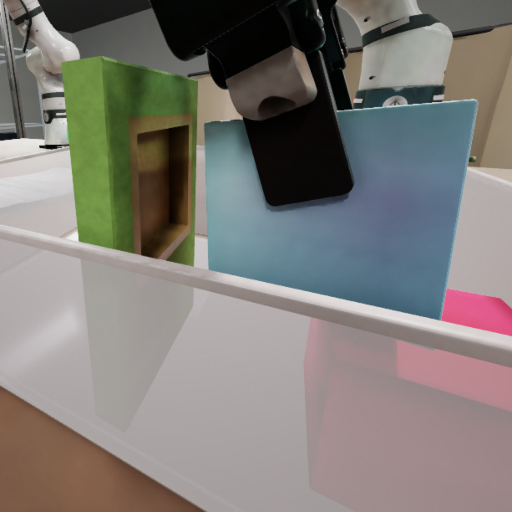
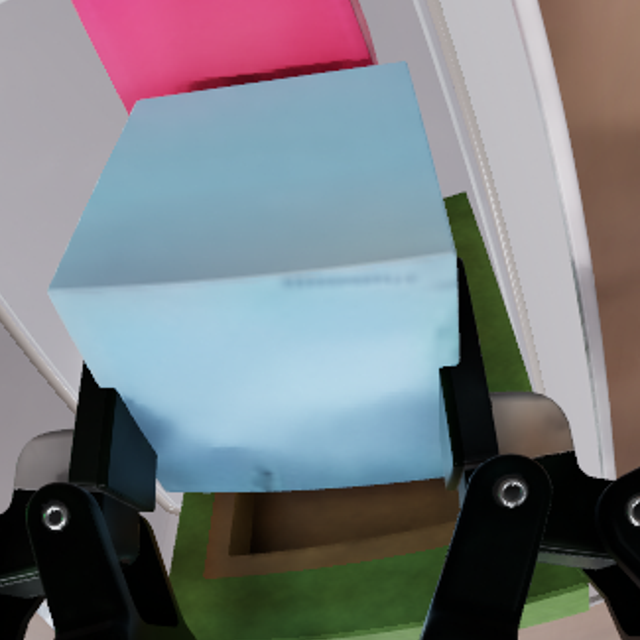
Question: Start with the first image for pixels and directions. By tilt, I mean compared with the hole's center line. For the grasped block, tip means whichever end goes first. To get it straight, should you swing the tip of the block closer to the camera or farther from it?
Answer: closer
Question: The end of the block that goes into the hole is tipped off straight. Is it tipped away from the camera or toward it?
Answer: away
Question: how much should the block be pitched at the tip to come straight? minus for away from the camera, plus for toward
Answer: +10.5°
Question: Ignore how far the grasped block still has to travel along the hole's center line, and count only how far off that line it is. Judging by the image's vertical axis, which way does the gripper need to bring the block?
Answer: Down
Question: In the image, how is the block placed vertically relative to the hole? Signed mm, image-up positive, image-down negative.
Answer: +3.5 mm
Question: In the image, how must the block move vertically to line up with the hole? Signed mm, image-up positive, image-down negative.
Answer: -3.5 mm
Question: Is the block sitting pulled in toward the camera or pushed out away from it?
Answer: Pulled in toward the camera, 2.5 mm.
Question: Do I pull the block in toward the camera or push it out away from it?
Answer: Push it out away from the camera, 2.5 mm.
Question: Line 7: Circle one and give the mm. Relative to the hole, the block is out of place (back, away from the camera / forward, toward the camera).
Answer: Forward, toward the camera, 2.5 mm
